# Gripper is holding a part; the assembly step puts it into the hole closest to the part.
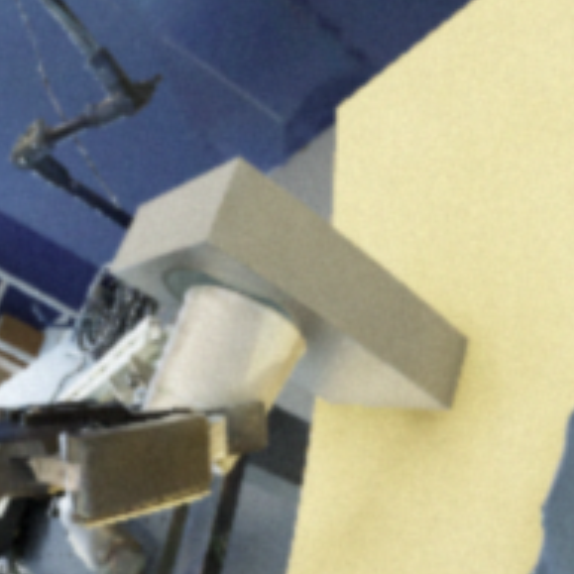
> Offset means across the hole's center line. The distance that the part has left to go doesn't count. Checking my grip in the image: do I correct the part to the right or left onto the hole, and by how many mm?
Left, 10.0 mm
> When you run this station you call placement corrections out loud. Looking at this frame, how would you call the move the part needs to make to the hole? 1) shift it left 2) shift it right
1
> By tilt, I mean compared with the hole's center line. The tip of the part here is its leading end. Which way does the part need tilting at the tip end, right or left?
Left
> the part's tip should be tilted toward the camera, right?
yes
